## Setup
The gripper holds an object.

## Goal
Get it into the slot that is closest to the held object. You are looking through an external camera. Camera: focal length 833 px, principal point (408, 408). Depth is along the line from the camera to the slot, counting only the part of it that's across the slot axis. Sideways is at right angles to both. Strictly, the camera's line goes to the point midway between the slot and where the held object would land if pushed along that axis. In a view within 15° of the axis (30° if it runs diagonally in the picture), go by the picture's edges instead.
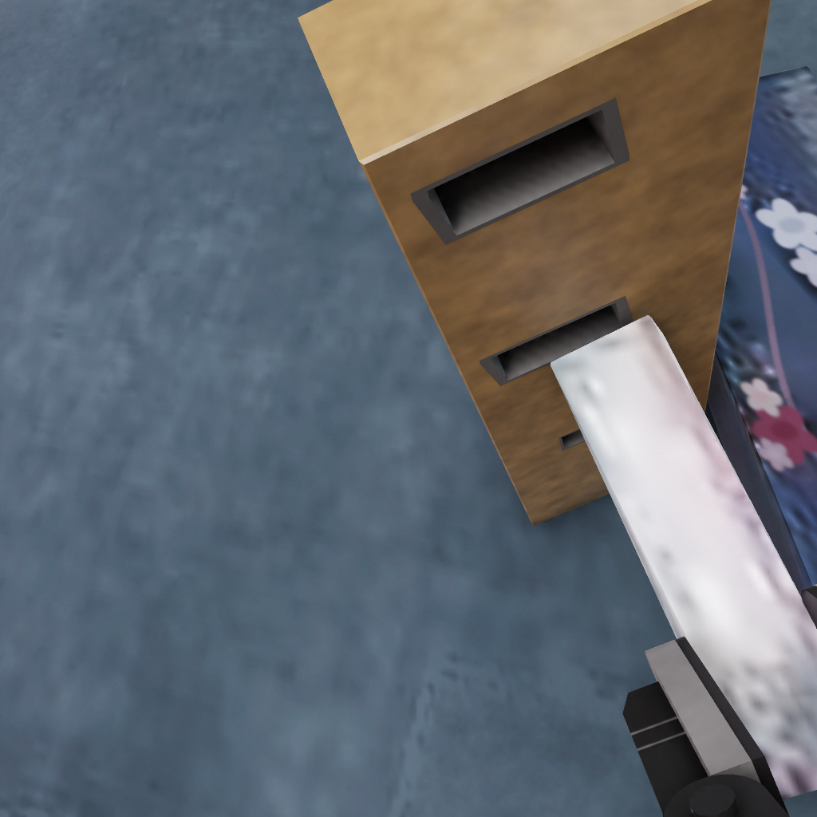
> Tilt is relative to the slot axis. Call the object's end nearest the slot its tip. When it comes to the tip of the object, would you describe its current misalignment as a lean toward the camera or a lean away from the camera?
Toward
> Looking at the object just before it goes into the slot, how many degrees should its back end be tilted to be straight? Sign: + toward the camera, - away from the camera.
+8.8°
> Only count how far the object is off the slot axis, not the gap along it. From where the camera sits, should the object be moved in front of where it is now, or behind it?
in front
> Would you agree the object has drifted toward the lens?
No
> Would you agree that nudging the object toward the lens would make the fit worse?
No
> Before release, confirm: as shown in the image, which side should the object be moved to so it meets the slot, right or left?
Left
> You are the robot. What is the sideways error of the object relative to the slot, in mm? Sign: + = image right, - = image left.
+6.9 mm
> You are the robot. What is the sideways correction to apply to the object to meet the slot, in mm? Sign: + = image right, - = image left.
-6.9 mm
